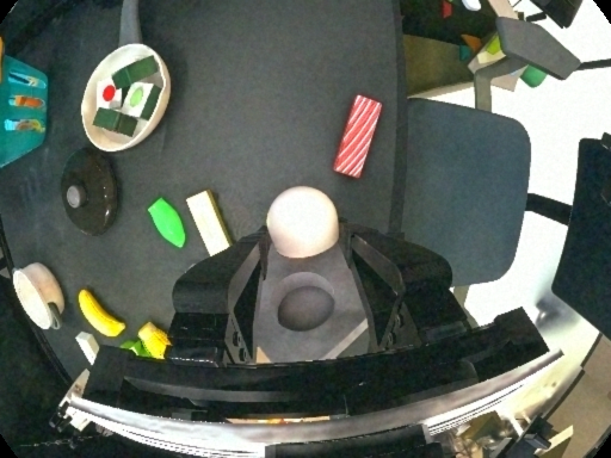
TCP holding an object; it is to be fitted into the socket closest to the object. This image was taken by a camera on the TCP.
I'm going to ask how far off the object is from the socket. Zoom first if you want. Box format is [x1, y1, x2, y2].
[200, 170, 410, 380]
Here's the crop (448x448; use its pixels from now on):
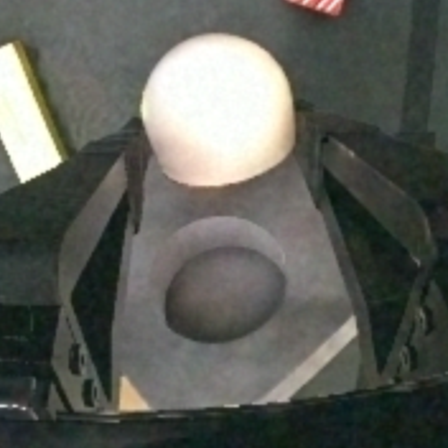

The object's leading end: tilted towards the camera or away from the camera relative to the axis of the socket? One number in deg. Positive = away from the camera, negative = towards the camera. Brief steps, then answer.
Leading end at (227, 151)
30 mm back along its center line: (202, 45)
If it were straight, that would be at (208, 69)
The difference has a component of 31.7 px away from the camera
At about 2.76 px/mm, that's 31.7 / 2.76 = 11.5 mm
Its tail end leans asin(11.5 / 30) = 23° that way, so its leading end points towards the camera
Answer: -23

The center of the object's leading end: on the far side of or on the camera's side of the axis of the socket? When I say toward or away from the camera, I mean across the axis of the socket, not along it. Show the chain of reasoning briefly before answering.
Leading end at (227, 151), socket at (216, 276)
Gap along the axis ≈ 28.5 mm
Pushed straight in, it lands at (241, 207)
Its miss has a component of 58.8 px away from the camera
Scale that way ≈ 2.89 px/mm
Offset = 58.8 / 2.89 = 20.3 mm
Answer: Far side
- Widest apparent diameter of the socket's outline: 141 px
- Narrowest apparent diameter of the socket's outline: 125 px
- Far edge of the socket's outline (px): (201, 219)
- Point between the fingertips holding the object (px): (219, 121)
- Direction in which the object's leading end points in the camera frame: [0.21, 0.88, 0.43]
